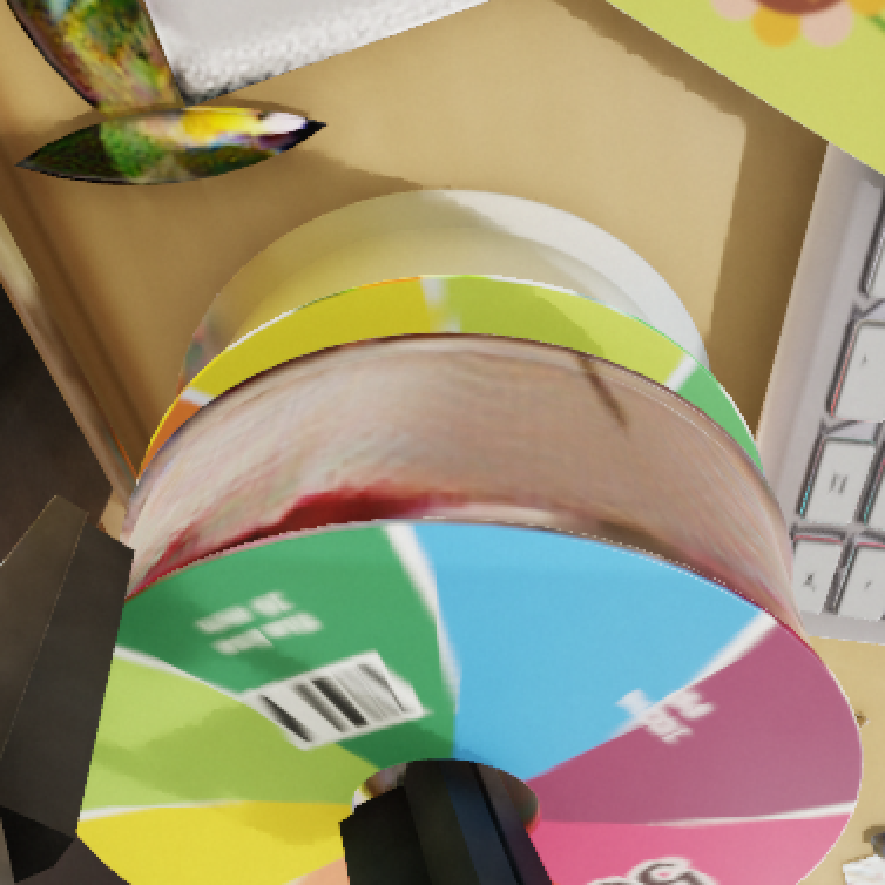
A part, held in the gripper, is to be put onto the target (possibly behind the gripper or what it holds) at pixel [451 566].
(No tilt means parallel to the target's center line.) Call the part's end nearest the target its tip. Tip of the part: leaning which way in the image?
Right

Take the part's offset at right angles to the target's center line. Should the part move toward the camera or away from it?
away

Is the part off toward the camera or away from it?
toward

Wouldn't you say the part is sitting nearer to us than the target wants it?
Yes

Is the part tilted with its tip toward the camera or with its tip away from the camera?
It's tilted 4° with its tip toward the camera.
